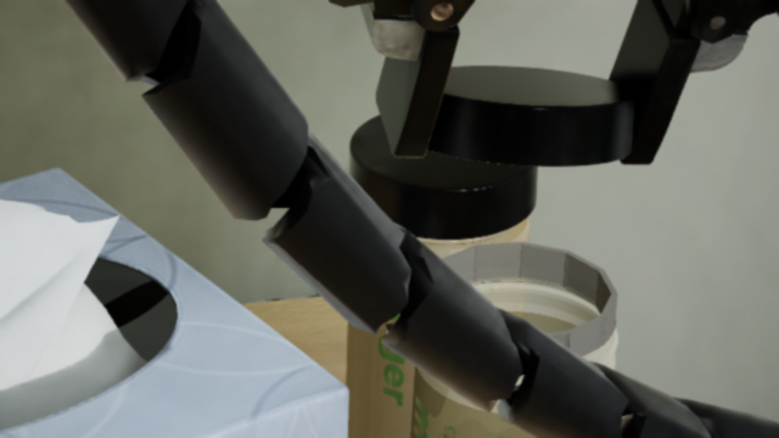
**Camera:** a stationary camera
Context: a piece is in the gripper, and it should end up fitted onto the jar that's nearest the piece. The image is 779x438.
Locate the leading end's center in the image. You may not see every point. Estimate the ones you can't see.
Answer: x=518, y=142

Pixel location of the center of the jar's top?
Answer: x=521, y=288

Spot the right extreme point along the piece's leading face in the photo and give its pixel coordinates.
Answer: x=631, y=151

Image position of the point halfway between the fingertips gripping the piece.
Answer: x=511, y=142

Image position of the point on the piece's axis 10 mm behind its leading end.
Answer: x=521, y=98

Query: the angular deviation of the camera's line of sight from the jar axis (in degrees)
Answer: 60.2

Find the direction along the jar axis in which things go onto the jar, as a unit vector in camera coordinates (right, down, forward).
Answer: [-0.04, 0.88, 0.48]

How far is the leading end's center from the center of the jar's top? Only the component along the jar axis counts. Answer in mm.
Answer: 37.9 mm

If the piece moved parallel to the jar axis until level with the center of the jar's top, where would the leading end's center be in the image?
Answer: x=508, y=288

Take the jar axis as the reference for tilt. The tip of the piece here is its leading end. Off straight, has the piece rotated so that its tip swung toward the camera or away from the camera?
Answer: Toward the camera

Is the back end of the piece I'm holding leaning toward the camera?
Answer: No.

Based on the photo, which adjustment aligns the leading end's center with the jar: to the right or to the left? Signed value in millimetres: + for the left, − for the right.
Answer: -2.9

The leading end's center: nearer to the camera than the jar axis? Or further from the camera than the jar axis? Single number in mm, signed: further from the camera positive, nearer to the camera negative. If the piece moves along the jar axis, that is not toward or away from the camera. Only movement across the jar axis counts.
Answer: -0.7
